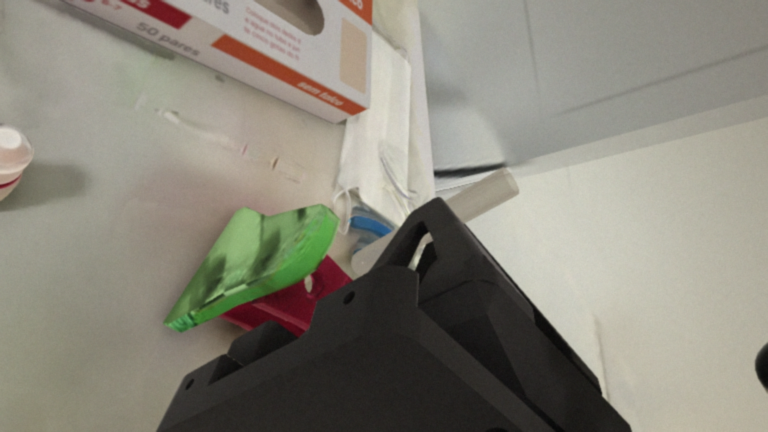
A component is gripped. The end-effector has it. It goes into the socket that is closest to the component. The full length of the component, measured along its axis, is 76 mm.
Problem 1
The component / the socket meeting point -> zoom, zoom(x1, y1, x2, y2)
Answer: zoom(230, 160, 410, 340)
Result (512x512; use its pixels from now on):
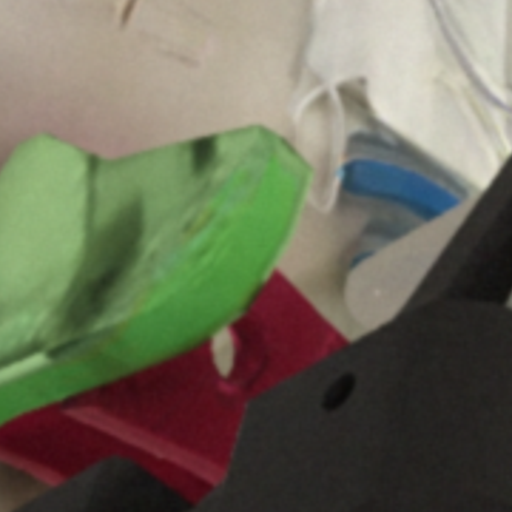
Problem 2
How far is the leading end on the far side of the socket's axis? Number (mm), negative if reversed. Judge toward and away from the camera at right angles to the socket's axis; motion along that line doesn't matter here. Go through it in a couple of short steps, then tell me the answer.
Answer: Leading end at [355, 307], socket at [241, 345]
Gap along the axis ≈ 37.0 mm
Pushed straight in, it lands at [196, 331]
Its miss has a component of 42.7 px nearer to the camera
Scale that way ≈ 4.48 px/mm
Offset = 42.7 / 4.48 = 9.5 mm
So: -9.5
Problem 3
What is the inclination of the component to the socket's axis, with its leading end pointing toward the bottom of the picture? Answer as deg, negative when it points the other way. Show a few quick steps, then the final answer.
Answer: Leading end at [355, 307]
10 mm back along its center line: [403, 279]
If it were straight, that would be at [404, 299]
The difference has a component of 19.5 px toward the top of the picture
At about 6.84 px/mm, that's 19.5 / 6.84 = 2.9 mm
Its back end leans asin(2.9 / 10) = 17° that way, so its leading end points toward the bottom of the picture
So: 17
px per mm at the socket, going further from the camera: 4.3
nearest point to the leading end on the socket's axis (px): [399, 323]
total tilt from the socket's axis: 18°
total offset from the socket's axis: 10.1 mm
